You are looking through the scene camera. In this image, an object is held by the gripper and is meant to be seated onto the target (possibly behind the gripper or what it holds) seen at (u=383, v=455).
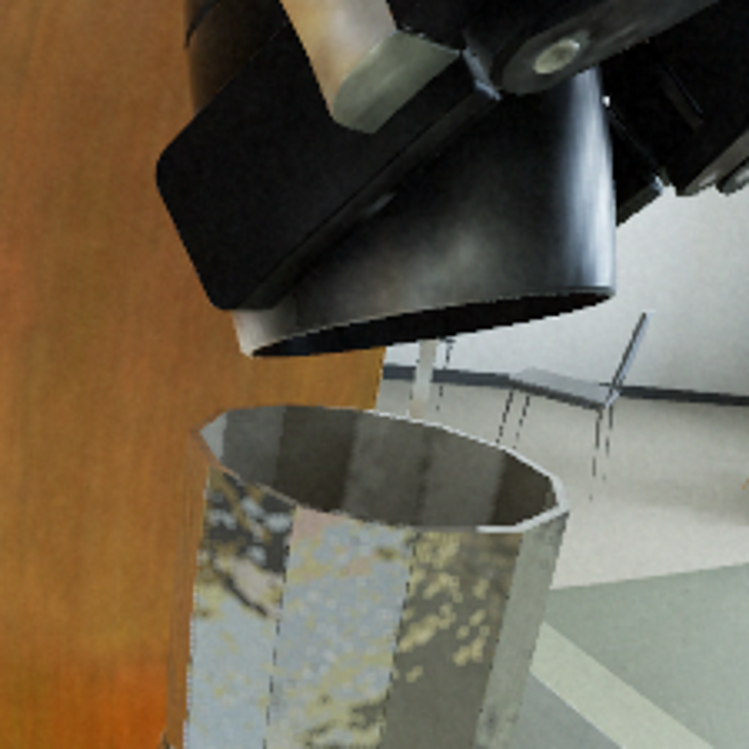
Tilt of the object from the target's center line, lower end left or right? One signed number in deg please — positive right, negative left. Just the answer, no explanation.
20.8
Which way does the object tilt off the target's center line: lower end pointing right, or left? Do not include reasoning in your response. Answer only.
right
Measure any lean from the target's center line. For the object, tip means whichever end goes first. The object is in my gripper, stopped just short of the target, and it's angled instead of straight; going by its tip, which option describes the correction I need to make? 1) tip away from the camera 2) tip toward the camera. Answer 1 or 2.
1
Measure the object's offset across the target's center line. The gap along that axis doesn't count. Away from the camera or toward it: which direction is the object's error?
Away from the camera.
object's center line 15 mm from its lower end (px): (413, 221)
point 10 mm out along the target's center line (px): (396, 381)
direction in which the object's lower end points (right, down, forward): [0.17, 0.99, 0.00]
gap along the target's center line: 16.4 mm
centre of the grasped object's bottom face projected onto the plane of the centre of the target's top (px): (408, 444)
